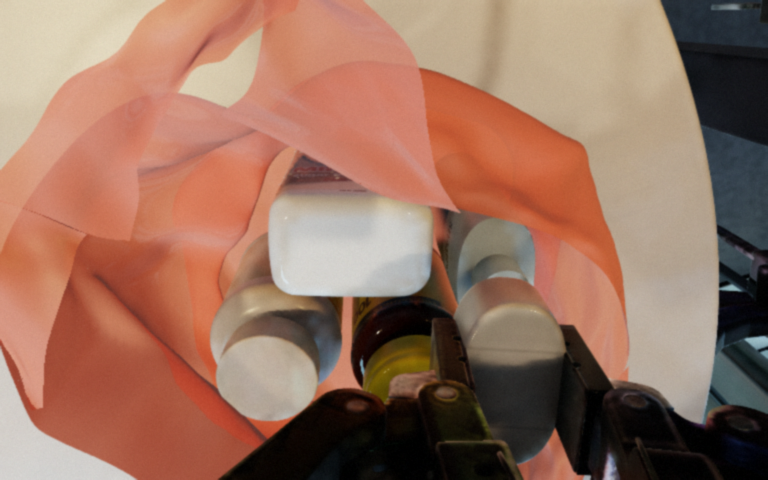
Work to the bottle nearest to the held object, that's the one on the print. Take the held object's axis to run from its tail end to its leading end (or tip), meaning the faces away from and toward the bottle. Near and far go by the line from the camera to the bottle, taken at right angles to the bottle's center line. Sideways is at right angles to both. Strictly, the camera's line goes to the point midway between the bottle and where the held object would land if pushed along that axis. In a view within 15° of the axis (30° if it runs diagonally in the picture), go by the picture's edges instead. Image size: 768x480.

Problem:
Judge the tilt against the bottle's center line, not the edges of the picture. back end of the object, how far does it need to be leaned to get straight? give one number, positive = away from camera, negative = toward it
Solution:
+7°
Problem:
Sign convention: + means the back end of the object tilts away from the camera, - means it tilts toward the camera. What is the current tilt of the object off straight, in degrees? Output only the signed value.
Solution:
-7
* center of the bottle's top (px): x=505, y=295
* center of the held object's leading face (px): x=497, y=352
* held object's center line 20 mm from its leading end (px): x=510, y=388
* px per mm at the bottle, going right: 3.0
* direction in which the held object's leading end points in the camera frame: [0.02, -0.26, 0.96]
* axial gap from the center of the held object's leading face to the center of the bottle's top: 34.3 mm
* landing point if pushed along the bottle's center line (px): x=475, y=297
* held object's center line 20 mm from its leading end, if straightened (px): x=513, y=396
